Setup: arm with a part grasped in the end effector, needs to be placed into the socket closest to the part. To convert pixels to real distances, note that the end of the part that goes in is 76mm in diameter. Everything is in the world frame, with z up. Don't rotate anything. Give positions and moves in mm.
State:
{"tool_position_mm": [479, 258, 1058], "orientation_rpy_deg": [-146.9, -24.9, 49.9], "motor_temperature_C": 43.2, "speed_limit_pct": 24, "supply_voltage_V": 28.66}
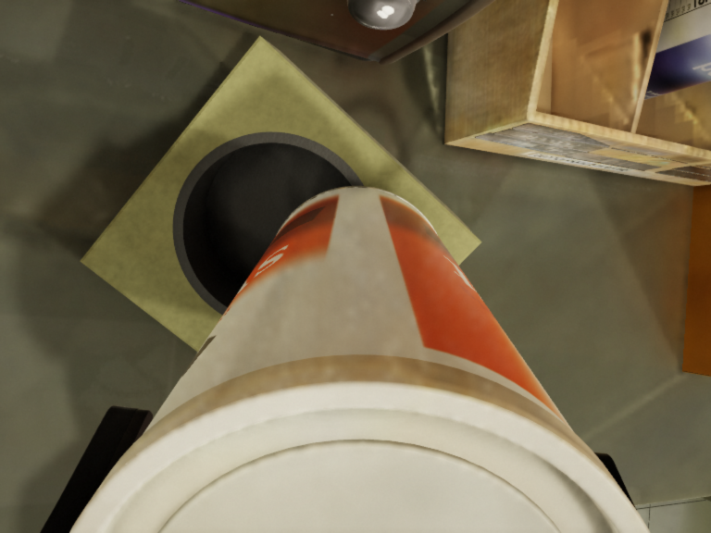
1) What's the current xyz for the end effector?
[479, 258, 1058]
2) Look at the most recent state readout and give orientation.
[-146.9, -24.9, 49.9]
